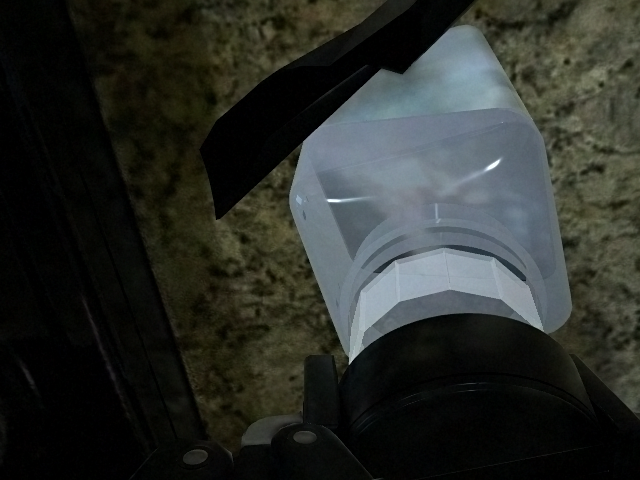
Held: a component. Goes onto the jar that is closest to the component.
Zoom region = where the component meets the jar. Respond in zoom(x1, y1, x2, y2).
zoom(250, 90, 640, 480)
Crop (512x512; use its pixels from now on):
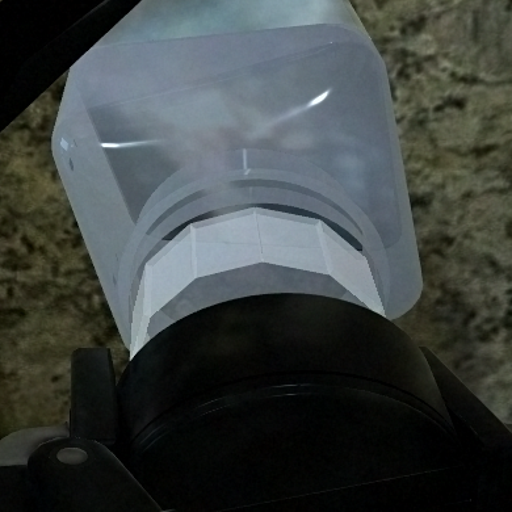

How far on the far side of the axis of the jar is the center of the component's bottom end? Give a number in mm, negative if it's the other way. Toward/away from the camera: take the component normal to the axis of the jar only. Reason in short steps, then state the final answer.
Leading end at (269, 411), jar at (260, 364)
Gap along the axis ≈ 12.3 mm
Pushed straight on, it lands at (262, 363)
Its miss has a component of 1.0 px nearer to the camera
Scale that way ≈ 4.33 px/mm
Offset = 1.0 / 4.33 = 0.2 mm
So: -0.2

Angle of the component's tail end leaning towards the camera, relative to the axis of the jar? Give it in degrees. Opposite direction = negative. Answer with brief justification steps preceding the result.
Leading end at (269, 411)
10 mm back along its center line: (279, 460)
If it were straight, that would be at (275, 456)
The difference has a component of 4.2 px further from the camera
At about 4.6 px/mm, that's 4.2 / 4.6 = 0.9 mm
Its tail end leans asin(0.9 / 10) = 5° that way, so its leading end points nearer to the camera
So: -5

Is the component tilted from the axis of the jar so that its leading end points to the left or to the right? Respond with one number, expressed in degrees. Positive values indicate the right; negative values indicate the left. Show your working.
Leading end at (269, 411)
10 mm back along its center line: (279, 460)
If it were straight, that would be at (275, 456)
The difference has a component of 3.0 px to the right
At about 6.46 px/mm, that's 3.0 / 6.46 = 0.5 mm
Its tail end leans asin(0.5 / 10) = 3° that way, so its leading end points to the left
So: -3

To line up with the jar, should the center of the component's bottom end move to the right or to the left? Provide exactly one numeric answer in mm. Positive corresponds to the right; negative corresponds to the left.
-0.4
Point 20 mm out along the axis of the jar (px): (271, 447)
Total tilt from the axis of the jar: 6°
